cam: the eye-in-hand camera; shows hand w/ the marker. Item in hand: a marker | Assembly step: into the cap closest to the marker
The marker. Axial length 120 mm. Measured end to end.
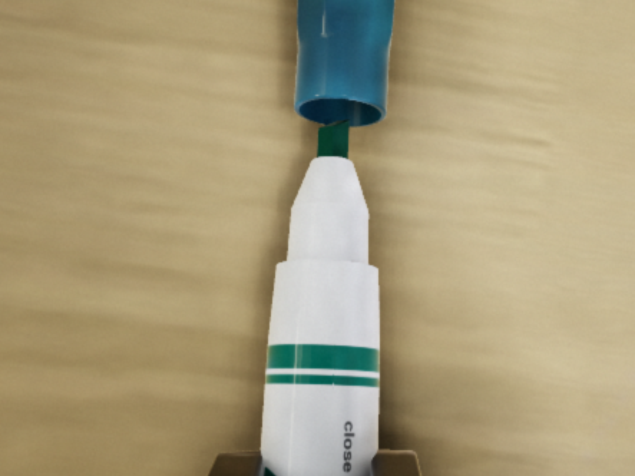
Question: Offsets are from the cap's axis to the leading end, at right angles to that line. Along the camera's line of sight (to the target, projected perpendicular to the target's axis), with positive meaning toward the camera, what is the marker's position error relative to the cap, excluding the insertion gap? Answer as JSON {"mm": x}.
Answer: {"mm": -1.8}
